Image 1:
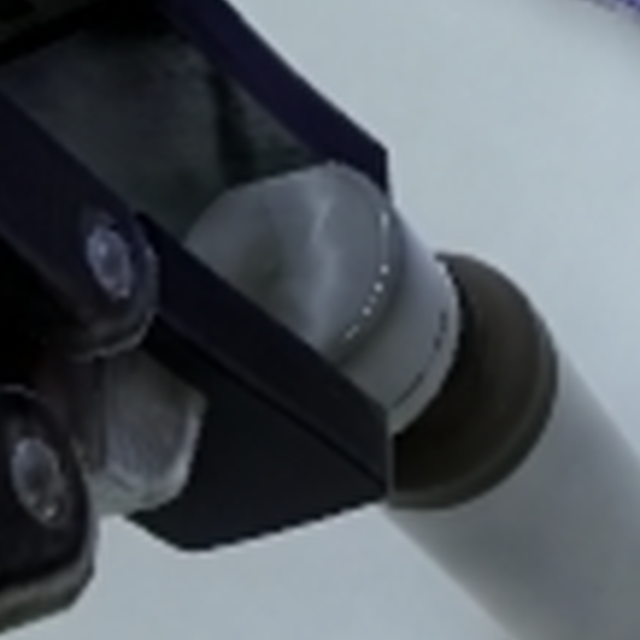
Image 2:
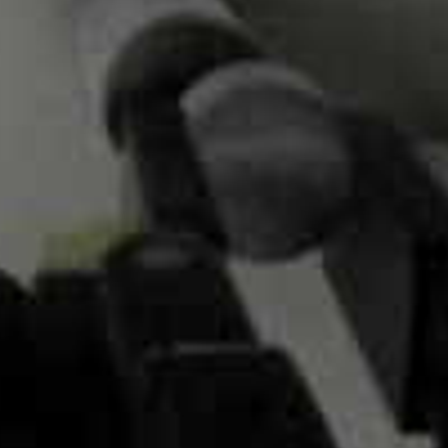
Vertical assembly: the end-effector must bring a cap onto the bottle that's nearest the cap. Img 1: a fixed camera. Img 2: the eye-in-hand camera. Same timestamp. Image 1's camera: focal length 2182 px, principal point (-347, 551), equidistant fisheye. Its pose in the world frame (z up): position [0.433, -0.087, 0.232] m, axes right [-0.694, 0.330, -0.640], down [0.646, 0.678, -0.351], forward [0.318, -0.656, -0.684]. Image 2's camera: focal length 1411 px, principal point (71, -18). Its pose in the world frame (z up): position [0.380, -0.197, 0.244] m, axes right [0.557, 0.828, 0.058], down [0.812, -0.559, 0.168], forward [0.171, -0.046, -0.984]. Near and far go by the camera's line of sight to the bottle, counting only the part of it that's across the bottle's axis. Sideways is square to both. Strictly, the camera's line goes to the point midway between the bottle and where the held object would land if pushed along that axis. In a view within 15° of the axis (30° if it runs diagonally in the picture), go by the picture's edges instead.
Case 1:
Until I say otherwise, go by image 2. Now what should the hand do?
Move the cap 0.0037 m left and 0.0029 m to the near side. Then slide it straight on.
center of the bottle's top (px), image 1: (380, 325)
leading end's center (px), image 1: (345, 341)
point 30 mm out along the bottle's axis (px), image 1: (231, 159)
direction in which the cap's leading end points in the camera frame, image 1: [0.63, 0.35, 0.69]
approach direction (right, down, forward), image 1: [0.64, 0.35, 0.68]
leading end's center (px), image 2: (250, 145)
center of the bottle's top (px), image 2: (204, 127)
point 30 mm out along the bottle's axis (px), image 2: (246, 202)
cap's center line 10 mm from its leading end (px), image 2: (265, 169)
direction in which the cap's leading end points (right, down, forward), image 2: [-0.06, -0.16, 0.99]
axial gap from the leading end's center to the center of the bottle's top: 0.0067 m
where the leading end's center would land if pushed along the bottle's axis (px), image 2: (240, 131)
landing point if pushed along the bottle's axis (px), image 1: (375, 373)
